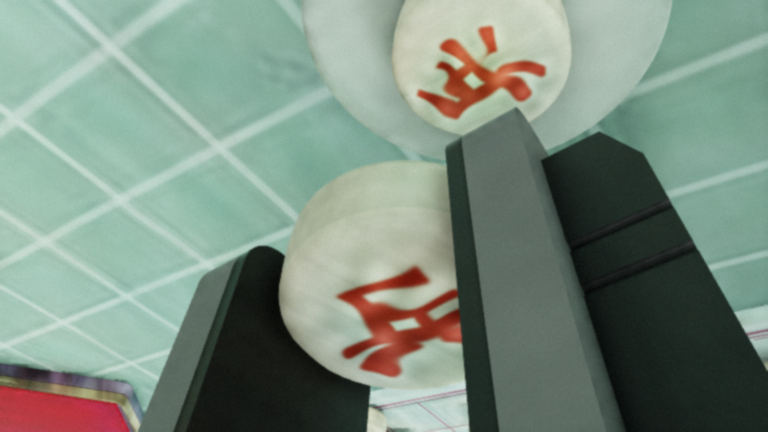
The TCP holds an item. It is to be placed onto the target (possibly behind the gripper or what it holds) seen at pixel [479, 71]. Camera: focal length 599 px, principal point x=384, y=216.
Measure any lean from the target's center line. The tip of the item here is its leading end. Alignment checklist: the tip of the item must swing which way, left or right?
right
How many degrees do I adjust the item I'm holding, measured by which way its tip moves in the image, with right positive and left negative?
4.2°
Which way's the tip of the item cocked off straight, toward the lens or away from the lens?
Away
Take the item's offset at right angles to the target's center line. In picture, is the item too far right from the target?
No
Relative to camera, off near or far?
Far
